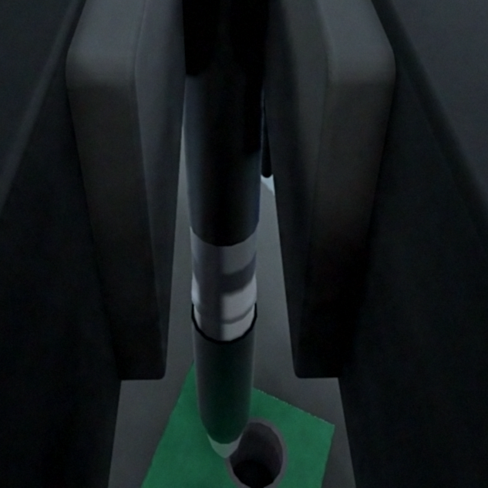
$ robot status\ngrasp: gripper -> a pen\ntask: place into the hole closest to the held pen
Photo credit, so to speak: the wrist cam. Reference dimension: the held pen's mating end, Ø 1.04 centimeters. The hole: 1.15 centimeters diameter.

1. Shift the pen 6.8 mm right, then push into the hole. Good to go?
No. Swing the pen's rear end 7° down in the image, pivoting on its leading end. Then make that move, and push it straight in.
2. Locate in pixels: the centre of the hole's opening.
[256, 454]
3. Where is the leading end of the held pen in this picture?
[224, 451]
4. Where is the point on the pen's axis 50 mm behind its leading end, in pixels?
[224, 317]
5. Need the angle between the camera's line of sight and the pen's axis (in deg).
21°
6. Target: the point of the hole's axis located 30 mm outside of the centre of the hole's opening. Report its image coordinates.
[264, 408]
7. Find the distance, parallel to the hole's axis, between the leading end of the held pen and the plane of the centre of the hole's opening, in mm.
Can't tell exactly from nearly end-on: roughly 0 to 16 mm. A look from the side would settle it.
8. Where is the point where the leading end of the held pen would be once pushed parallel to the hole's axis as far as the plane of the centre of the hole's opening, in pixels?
[224, 456]
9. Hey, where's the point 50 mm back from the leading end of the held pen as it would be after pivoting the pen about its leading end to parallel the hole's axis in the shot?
[229, 360]
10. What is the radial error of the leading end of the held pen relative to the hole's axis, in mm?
6.8 mm
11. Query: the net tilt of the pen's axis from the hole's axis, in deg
8°
